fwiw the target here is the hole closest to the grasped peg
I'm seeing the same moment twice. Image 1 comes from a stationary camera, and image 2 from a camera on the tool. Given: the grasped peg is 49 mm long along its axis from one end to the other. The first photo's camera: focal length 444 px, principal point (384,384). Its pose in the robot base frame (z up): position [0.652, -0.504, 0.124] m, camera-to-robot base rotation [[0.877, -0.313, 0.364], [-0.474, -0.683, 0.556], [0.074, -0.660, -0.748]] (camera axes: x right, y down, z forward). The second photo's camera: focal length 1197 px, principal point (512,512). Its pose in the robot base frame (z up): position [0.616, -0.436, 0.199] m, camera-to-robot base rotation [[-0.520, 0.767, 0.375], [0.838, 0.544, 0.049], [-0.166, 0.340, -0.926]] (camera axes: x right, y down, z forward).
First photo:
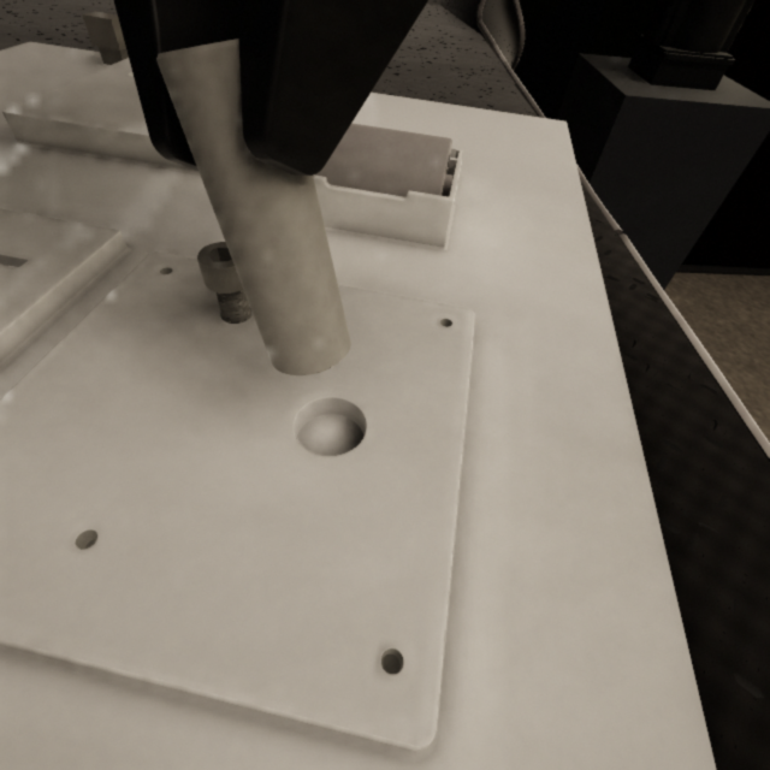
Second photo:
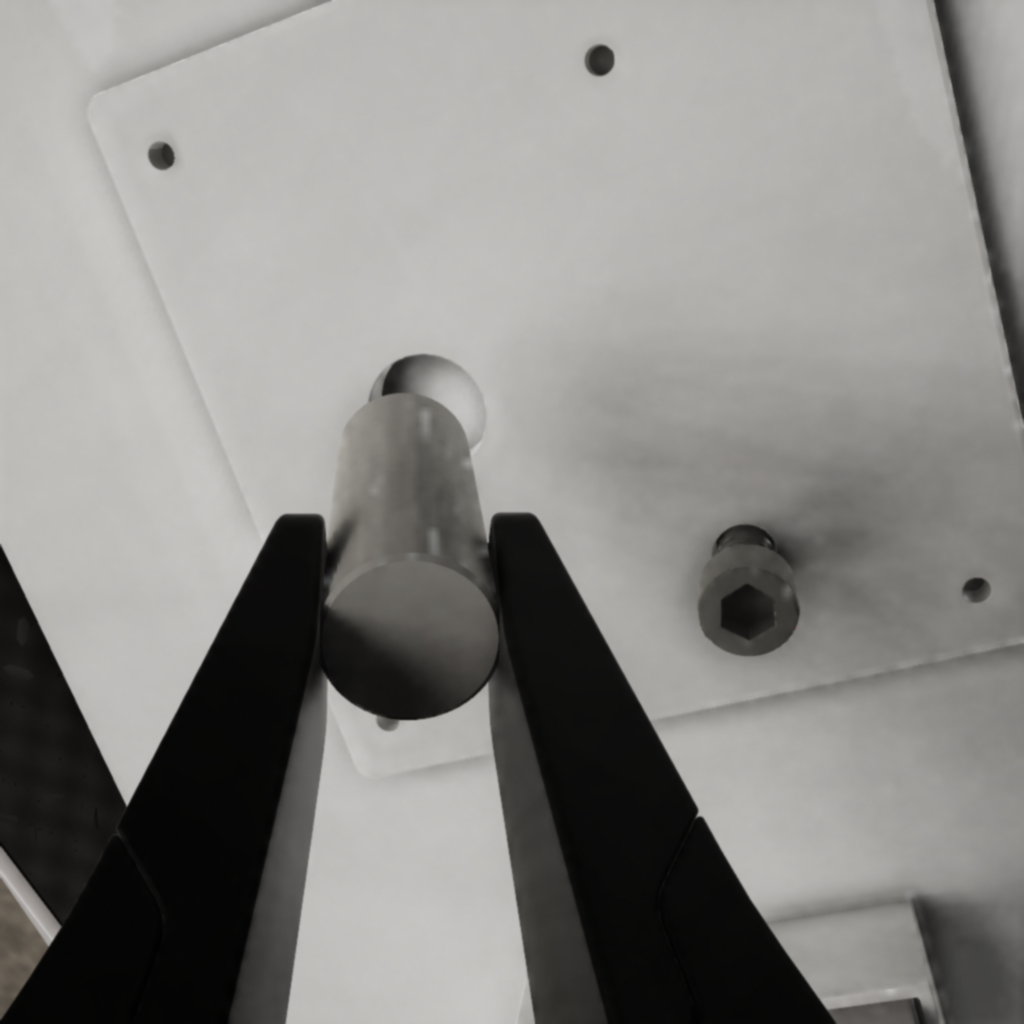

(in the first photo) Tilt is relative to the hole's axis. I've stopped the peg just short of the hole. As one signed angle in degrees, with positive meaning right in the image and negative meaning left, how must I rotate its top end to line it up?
10.9°
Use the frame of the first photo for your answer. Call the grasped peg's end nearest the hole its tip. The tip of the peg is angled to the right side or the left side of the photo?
It is angled to the right side.
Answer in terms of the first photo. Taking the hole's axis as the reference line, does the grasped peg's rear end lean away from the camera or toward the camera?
Away
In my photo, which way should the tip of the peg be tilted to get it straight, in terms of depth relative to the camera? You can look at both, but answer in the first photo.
Away from the camera
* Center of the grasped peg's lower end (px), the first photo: (311,351)
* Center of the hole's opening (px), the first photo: (330,424)
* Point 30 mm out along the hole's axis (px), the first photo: (327,330)
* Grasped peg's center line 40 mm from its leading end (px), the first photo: (242,123)
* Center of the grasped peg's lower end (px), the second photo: (403,454)
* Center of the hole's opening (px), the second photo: (427,414)
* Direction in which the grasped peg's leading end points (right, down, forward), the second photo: [-0.09, -0.37, 0.92]
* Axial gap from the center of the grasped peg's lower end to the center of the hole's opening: 24.2 mm
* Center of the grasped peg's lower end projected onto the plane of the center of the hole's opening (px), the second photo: (446,404)
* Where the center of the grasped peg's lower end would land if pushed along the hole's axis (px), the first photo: (316,423)
